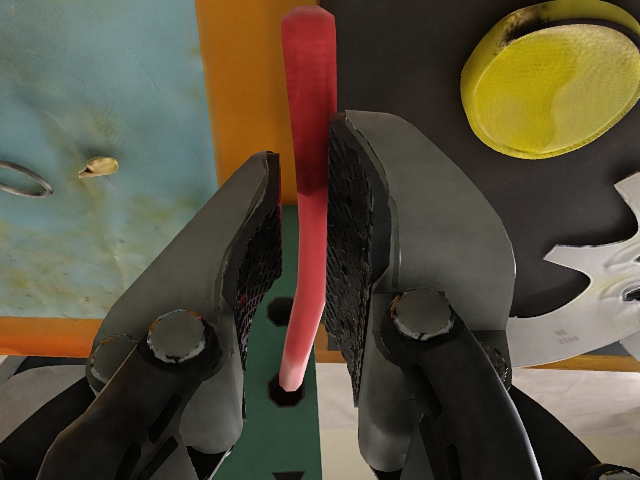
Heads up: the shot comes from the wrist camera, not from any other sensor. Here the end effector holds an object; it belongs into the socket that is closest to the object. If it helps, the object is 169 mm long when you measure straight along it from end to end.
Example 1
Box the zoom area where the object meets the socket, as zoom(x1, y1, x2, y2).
zoom(250, 330, 350, 430)
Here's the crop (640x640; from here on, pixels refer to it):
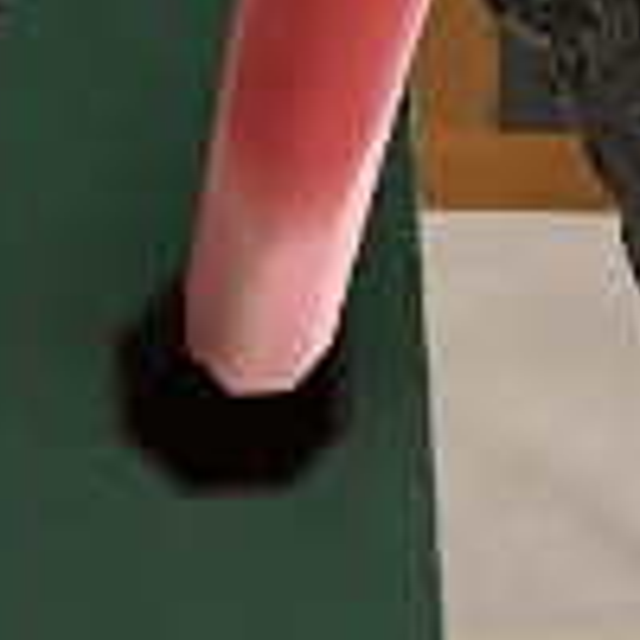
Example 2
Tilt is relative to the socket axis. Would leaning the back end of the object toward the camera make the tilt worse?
Yes
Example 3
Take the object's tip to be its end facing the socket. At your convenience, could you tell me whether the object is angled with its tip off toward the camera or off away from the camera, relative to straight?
Away
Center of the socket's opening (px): [231, 380]
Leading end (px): [258, 318]
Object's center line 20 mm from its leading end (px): [262, 201]
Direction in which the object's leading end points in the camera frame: [-0.05, 0.51, 0.86]
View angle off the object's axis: 18°
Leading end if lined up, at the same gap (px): [232, 318]
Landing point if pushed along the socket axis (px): [256, 380]
